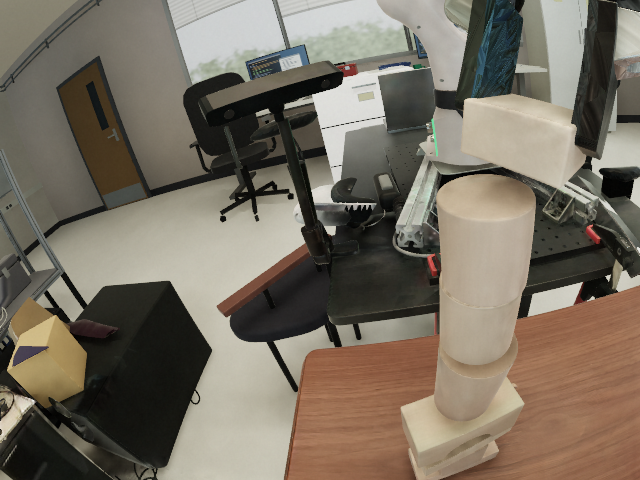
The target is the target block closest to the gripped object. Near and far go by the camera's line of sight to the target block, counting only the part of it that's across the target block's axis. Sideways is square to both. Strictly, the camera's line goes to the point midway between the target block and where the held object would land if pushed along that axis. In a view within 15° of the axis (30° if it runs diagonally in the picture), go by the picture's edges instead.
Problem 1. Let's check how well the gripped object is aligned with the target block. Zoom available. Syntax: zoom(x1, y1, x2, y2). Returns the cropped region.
zoom(370, 40, 640, 310)
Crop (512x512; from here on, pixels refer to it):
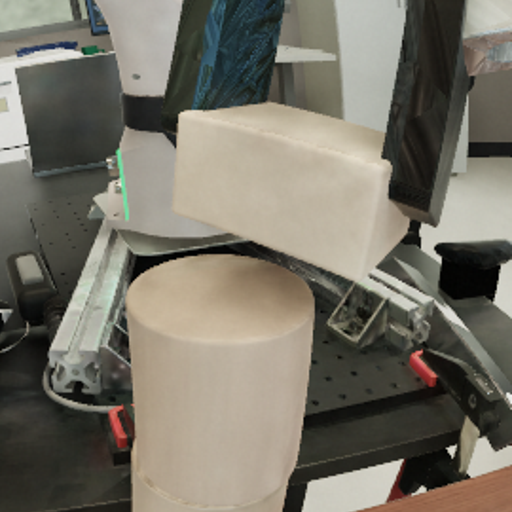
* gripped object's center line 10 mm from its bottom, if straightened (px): x=298, y=158
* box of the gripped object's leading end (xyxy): [168, 182, 407, 286]
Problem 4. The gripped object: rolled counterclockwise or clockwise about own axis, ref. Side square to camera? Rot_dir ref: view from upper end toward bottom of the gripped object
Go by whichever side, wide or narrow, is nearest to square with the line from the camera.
clockwise
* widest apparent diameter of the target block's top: 189 px
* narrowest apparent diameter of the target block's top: 87 px
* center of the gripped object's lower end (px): x=299, y=223
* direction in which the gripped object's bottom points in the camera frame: [0.08, 0.82, 0.56]
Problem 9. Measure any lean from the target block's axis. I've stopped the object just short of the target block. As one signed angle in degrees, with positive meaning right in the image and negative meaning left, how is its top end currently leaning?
9°
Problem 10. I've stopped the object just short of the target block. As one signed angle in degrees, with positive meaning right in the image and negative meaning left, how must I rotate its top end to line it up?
-9°
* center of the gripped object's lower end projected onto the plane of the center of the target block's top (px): x=297, y=272
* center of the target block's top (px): x=220, y=290
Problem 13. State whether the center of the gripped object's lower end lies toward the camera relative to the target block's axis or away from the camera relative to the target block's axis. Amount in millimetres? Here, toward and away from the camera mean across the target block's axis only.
away, 8 mm
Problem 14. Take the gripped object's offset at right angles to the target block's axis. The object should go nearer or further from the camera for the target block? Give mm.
Nearer, 8 mm.
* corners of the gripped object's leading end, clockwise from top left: x=168, y=214, x=254, y=182, x=407, y=235, x=360, y=286
